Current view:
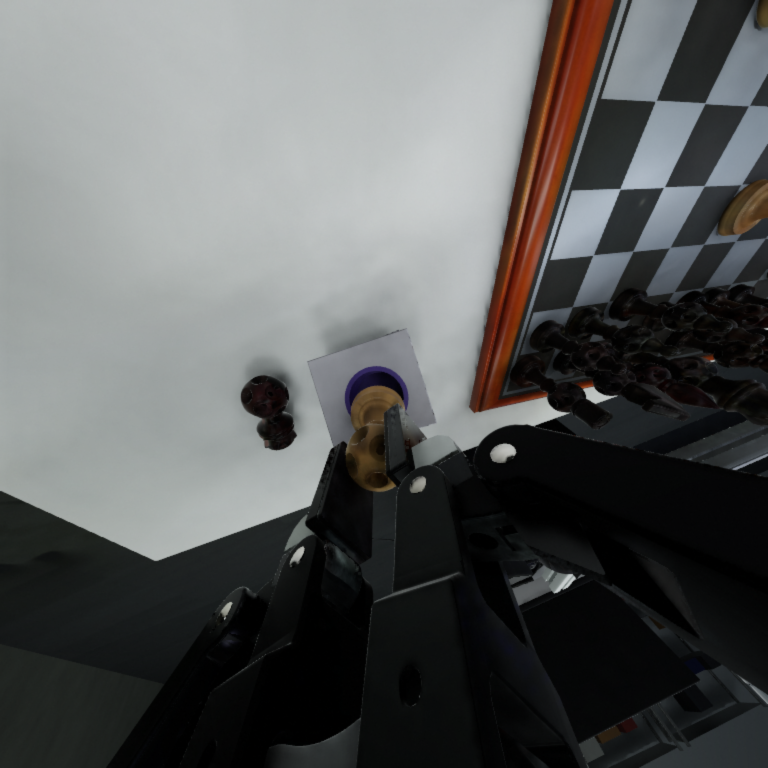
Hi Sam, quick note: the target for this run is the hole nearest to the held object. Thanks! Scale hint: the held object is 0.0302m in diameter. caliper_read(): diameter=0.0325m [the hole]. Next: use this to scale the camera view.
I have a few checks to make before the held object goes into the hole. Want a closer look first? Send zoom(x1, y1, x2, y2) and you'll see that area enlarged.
zoom(310, 340, 510, 540)
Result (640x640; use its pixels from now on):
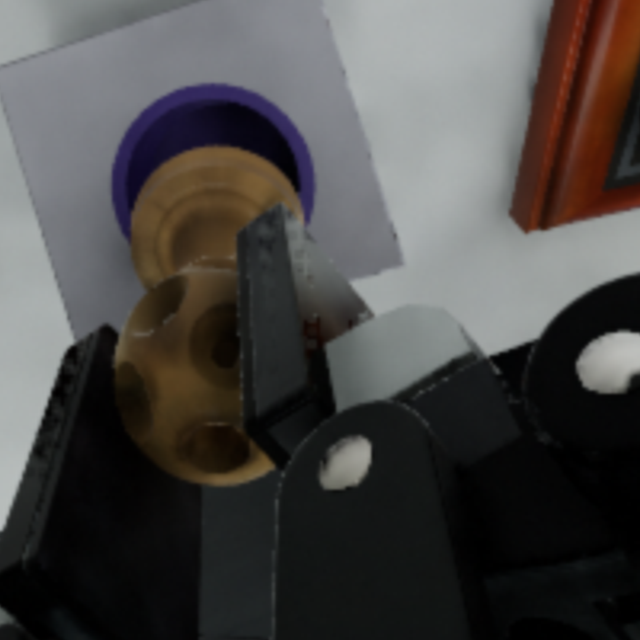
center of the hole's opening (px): (211, 186)
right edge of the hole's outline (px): (299, 187)
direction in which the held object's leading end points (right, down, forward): [0.00, -0.29, 0.96]
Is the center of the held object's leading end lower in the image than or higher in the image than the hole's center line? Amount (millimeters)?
lower, 6.5 mm
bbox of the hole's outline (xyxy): [125, 98, 299, 273]
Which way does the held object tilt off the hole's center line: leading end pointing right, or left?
left
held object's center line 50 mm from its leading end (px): (207, 401)
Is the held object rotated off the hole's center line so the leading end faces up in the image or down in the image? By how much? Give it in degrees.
up, 16 degrees
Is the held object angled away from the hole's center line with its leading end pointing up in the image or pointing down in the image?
up
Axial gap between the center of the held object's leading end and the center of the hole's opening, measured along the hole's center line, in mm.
Hard to tell when looking along the axis: about 0 to 14 mm. A side view would help.
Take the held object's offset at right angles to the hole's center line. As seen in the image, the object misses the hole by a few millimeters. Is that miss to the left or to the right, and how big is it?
To the right, 1.9 mm
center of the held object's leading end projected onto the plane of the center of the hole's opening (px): (222, 221)
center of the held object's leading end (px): (218, 225)
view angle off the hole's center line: 8 degrees
